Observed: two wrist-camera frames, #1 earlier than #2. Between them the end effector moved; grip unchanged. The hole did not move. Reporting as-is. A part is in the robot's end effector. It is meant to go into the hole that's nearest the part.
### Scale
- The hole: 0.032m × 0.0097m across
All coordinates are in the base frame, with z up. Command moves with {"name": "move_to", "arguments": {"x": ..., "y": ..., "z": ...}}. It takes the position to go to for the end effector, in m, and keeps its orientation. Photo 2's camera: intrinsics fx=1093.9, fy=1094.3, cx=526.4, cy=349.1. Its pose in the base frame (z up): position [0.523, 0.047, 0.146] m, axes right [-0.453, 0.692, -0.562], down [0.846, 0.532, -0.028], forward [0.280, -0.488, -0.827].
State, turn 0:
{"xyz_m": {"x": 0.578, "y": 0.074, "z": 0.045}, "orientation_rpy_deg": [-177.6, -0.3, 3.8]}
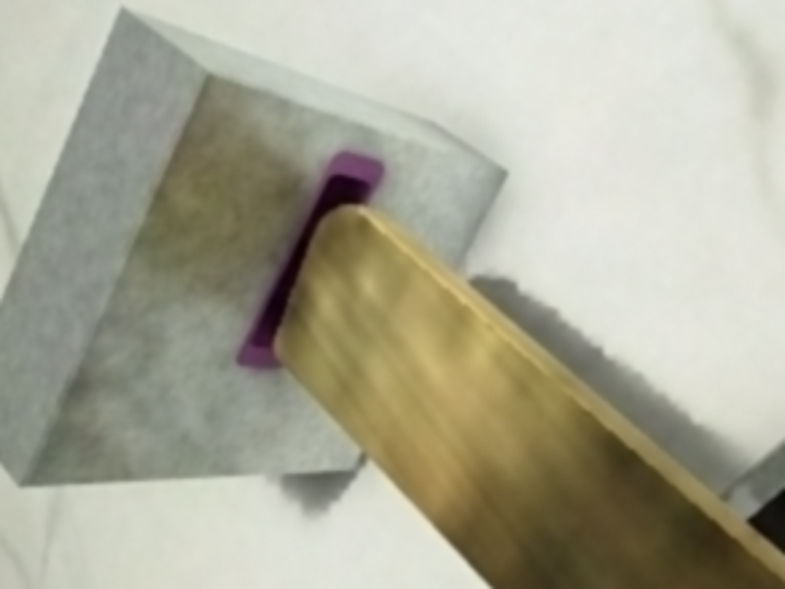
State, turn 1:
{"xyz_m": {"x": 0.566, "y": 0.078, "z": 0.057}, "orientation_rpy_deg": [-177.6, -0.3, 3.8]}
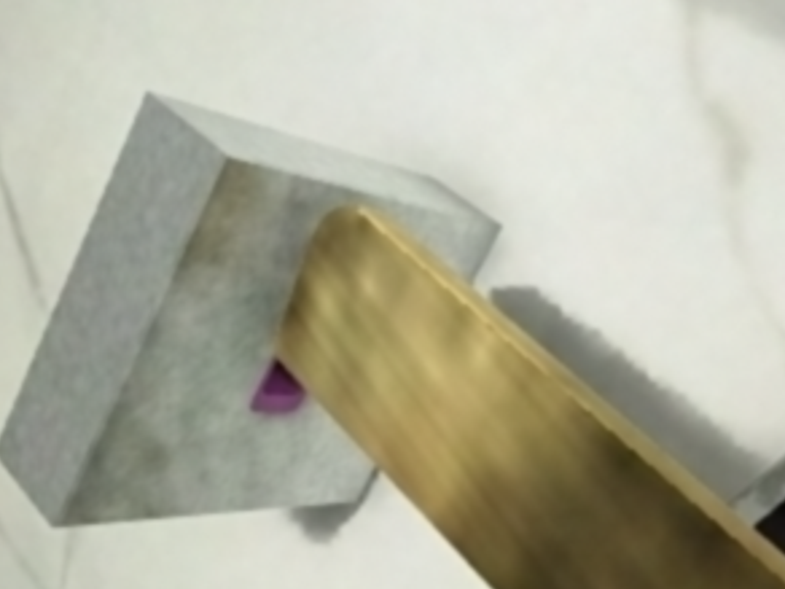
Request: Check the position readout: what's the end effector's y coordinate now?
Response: 0.078 m
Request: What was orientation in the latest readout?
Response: [-177.6, -0.3, 3.8]
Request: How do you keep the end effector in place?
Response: {"name": "move_to", "arguments": {"x": 0.566, "y": 0.078, "z": 0.057}}
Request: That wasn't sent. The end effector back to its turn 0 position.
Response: {"name": "move_to", "arguments": {"x": 0.578, "y": 0.074, "z": 0.045}}
